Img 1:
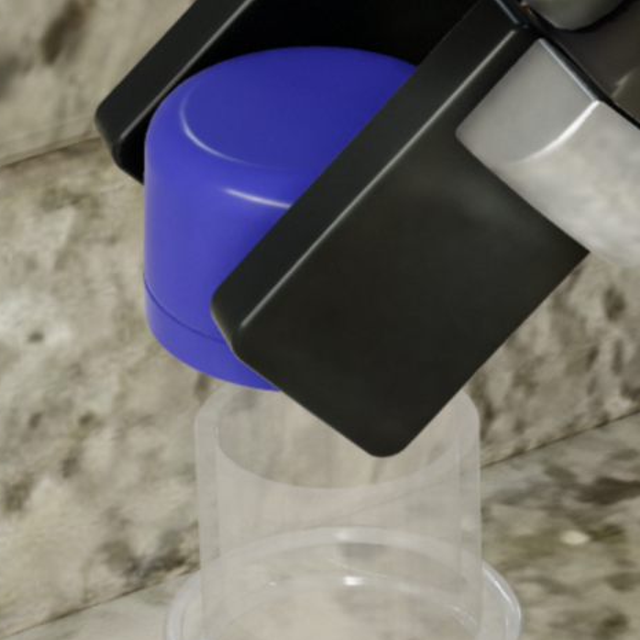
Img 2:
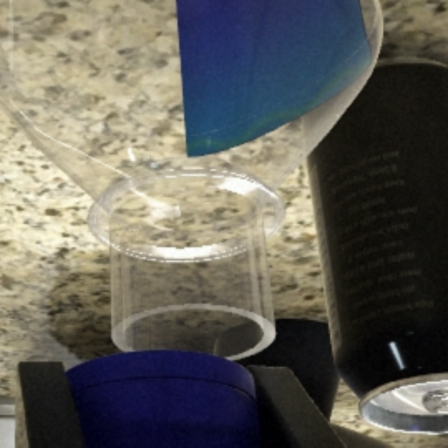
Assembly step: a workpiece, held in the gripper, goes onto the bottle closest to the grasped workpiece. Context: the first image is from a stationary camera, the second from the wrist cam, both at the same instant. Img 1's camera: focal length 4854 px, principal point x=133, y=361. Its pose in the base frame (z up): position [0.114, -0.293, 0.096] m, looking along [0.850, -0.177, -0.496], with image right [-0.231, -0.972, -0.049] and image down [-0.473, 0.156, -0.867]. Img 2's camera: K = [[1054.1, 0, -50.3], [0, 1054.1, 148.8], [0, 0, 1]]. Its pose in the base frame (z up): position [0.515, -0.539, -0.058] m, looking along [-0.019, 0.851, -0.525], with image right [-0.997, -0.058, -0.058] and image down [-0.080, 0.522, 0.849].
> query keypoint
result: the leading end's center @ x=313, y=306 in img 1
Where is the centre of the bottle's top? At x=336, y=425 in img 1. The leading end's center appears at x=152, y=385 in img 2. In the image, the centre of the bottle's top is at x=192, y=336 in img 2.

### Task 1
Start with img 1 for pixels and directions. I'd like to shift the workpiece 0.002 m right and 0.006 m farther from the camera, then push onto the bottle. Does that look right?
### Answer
Not yet. That move goes the wrong way. Move the workpiece 0.002 m right and 0.006 m closer to the camera. Then slide it straight on.
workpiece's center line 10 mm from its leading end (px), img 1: x=311, y=208
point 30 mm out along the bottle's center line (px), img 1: x=326, y=122
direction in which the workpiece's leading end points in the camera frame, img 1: [0.03, 0.85, 0.52]
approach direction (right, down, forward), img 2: [0.06, -0.85, 0.53]
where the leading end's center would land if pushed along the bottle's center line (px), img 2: x=150, y=333
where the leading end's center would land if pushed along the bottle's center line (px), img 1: x=316, y=389
